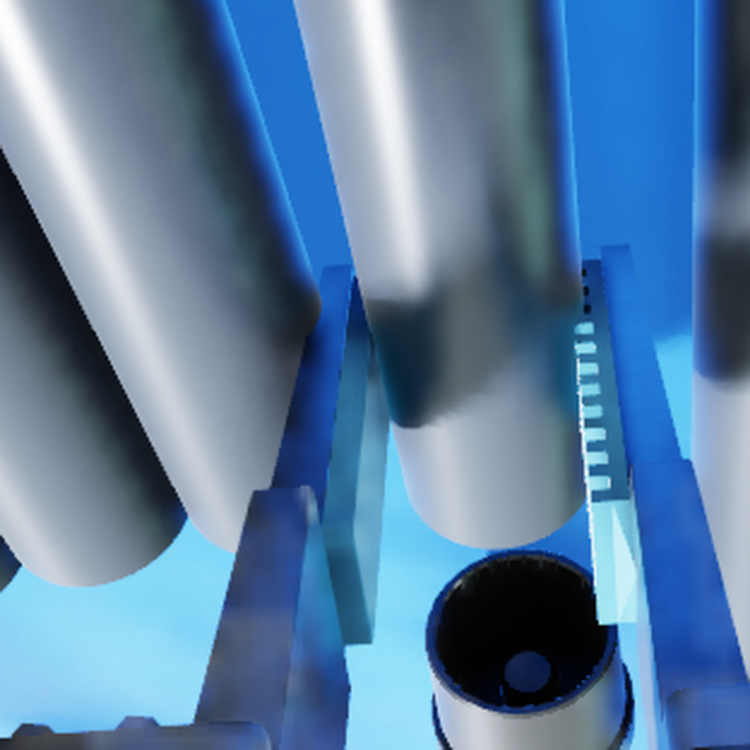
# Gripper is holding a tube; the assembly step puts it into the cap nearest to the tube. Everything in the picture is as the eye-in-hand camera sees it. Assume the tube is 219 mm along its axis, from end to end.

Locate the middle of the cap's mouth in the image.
x=521, y=629
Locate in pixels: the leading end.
x=499, y=471
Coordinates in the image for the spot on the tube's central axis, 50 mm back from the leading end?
x=460, y=202
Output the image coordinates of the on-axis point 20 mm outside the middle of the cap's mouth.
x=509, y=557
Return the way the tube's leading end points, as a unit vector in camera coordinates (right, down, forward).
[0.06, 0.61, 0.79]
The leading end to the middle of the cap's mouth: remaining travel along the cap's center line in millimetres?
38.4 mm
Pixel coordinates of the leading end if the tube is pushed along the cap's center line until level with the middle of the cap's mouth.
x=522, y=618
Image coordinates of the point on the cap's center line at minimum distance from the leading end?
x=498, y=482
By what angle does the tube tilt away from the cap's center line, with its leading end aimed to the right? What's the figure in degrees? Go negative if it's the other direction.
-0.2
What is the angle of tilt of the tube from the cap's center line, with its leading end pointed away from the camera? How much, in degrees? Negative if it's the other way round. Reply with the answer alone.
+0.1
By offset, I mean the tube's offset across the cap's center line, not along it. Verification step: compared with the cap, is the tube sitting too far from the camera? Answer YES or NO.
YES
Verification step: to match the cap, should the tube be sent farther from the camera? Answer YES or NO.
NO
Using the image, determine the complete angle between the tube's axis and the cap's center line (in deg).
0.3 degrees
